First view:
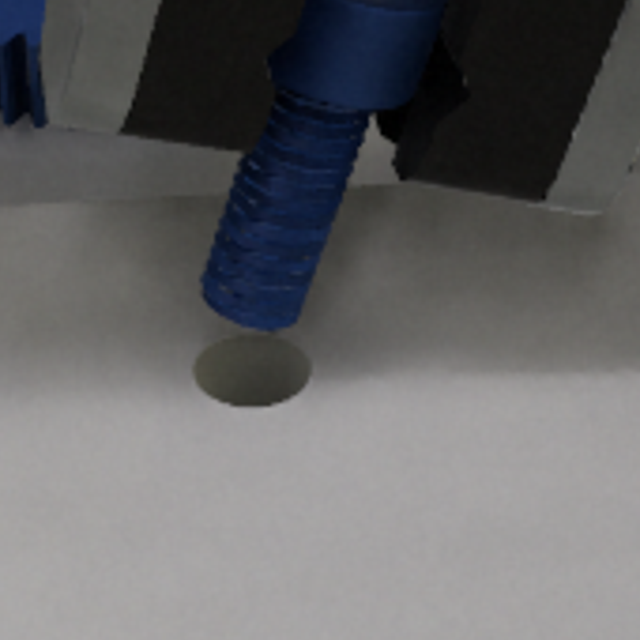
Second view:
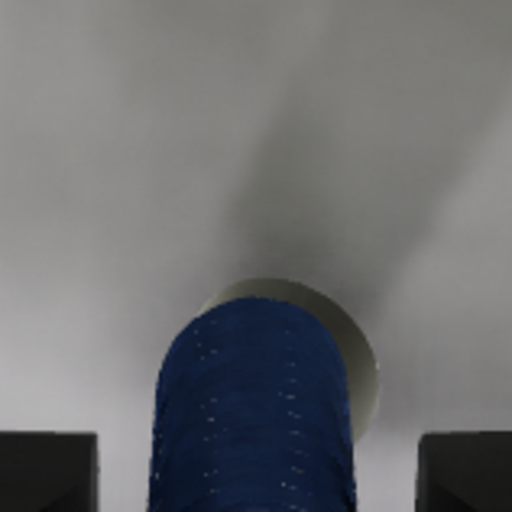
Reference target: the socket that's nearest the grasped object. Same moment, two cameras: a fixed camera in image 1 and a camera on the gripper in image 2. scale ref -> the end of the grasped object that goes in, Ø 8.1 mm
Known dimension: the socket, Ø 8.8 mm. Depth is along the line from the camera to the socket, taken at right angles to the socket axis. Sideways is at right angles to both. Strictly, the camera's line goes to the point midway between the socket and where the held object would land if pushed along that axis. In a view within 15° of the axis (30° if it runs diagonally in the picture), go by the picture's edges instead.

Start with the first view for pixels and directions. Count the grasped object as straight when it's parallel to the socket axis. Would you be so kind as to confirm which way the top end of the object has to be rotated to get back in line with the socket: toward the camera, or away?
Toward

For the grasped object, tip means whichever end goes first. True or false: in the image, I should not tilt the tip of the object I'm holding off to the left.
True

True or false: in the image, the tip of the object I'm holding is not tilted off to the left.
False

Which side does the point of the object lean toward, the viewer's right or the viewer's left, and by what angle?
The viewer's left, 17°

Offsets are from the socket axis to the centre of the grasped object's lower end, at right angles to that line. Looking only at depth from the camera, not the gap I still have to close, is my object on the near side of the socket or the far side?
It's on the far side.

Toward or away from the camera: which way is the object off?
Away from the camera

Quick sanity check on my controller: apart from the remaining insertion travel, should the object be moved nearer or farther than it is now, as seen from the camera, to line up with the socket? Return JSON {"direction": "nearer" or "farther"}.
{"direction": "nearer"}
